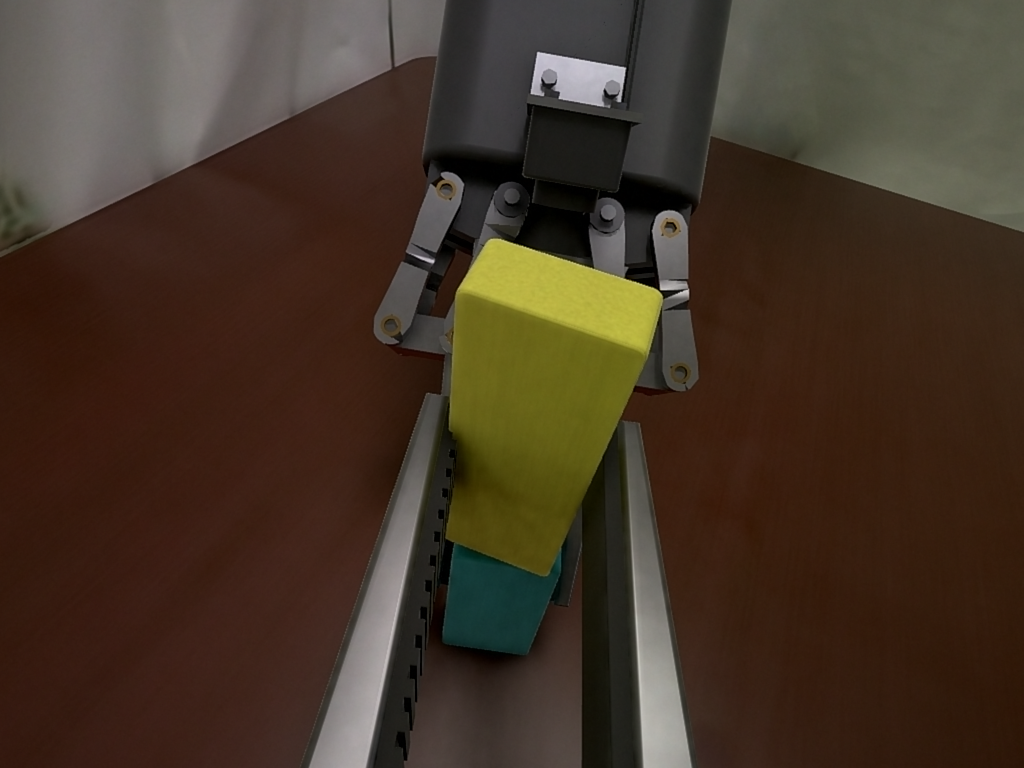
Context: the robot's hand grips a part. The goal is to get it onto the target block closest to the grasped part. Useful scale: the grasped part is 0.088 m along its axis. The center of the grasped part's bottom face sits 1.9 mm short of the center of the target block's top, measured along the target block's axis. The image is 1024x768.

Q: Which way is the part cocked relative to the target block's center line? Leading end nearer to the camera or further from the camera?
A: further

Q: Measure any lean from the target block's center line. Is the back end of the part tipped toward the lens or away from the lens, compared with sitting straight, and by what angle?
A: Toward the lens, 6°

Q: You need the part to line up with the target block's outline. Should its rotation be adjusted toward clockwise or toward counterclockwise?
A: It should be adjusted toward counterclockwise.

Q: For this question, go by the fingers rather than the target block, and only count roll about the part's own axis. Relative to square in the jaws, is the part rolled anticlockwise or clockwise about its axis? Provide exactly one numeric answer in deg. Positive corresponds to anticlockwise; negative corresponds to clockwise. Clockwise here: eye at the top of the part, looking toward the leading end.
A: -14

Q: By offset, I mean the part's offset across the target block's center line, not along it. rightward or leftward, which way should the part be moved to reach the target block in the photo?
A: rightward

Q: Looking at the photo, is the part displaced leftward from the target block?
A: Yes
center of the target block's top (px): x=509, y=539
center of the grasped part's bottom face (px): x=502, y=535
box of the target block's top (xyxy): [452, 508, 562, 572]
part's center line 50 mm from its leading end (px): x=528, y=432
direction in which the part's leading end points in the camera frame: [-0.11, 0.60, 0.79]
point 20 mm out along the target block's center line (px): x=519, y=498
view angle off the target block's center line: 30°
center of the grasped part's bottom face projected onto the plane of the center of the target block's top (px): x=502, y=539
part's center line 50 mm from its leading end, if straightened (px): x=531, y=411
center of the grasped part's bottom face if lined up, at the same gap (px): x=510, y=536
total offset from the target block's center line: 2 mm
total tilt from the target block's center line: 6°
